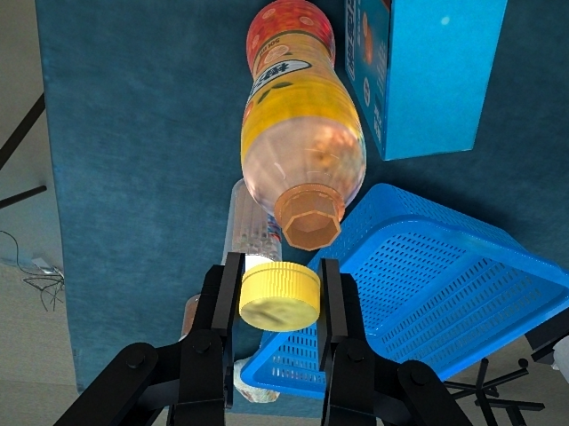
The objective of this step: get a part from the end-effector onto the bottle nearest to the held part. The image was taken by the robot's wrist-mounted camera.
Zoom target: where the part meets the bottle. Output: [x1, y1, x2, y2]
[190, 150, 390, 350]
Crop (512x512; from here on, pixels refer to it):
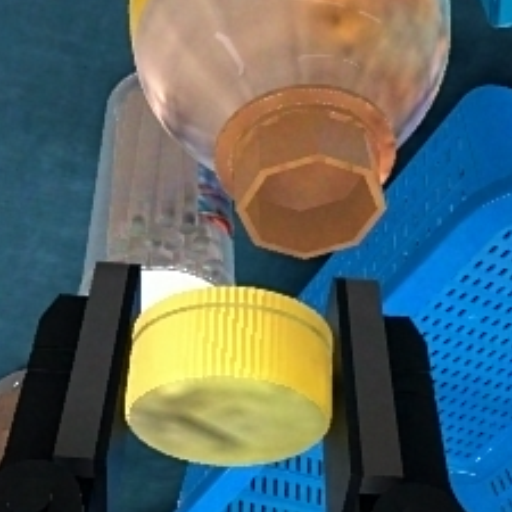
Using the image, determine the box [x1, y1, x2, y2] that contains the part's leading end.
[132, 285, 332, 387]
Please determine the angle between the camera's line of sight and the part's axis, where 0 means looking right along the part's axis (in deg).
60
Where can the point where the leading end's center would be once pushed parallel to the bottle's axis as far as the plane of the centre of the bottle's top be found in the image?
(226, 229)
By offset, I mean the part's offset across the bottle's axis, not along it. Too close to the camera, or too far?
Too far.
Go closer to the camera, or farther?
Closer.
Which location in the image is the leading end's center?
(232, 340)
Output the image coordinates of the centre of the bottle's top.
(311, 209)
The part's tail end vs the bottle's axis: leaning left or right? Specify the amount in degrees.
5 degrees left
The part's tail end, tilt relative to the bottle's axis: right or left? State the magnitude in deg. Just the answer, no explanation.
5 degrees left
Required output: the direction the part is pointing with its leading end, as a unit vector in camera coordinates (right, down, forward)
[0.03, -0.76, 0.64]
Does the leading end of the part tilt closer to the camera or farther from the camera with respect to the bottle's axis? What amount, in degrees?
6 degrees closer
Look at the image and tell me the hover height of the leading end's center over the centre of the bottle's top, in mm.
22.9
